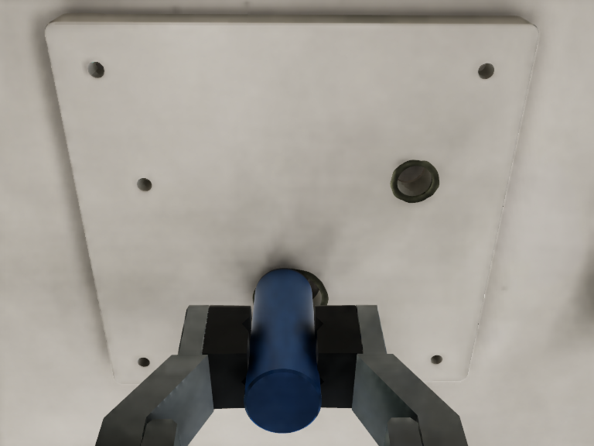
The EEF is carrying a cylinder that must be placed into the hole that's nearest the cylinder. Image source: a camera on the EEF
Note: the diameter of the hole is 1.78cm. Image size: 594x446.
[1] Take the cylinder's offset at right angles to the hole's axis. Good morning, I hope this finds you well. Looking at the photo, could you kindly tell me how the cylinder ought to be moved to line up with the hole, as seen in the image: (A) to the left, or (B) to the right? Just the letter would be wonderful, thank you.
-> B

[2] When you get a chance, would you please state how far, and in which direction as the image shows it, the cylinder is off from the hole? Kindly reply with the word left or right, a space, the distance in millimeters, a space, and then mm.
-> left 2 mm

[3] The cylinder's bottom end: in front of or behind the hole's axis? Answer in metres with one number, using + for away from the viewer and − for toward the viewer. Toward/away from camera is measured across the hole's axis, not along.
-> -0.004

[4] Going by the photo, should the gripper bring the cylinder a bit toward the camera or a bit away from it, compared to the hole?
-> A bit away from the camera, 4 mm.

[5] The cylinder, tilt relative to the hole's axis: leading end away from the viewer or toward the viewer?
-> Away

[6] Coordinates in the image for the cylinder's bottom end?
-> (283, 293)

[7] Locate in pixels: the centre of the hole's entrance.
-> (290, 299)

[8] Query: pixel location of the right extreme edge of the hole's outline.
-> (321, 299)

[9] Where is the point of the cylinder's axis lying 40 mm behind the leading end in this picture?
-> (283, 377)

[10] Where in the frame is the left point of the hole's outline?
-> (259, 300)

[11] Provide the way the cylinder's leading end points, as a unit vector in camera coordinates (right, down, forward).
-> [-0.02, -0.35, 0.94]

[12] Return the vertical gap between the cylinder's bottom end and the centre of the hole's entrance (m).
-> 0.002 m

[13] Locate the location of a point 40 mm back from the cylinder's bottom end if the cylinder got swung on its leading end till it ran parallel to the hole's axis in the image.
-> (284, 402)
